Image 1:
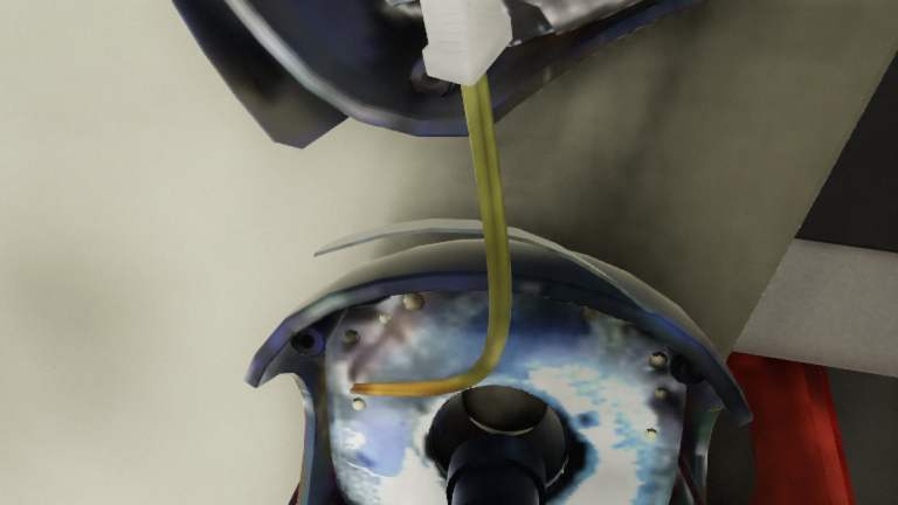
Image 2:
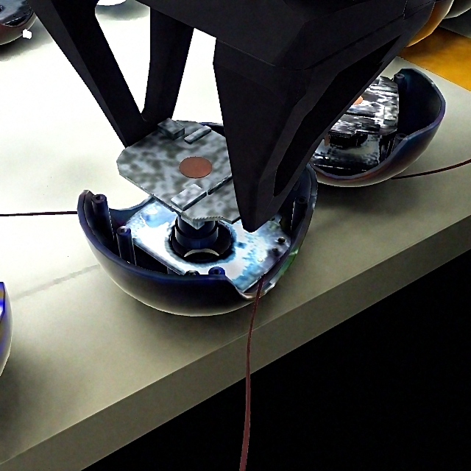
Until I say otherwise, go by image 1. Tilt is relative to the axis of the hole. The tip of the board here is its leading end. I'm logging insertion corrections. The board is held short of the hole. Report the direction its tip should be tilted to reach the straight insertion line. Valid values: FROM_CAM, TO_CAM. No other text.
FROM_CAM

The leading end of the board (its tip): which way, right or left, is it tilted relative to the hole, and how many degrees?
Left, 4°

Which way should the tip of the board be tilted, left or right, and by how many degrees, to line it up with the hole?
Right, 4 degrees

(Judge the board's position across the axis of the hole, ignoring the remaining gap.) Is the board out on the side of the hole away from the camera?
Yes
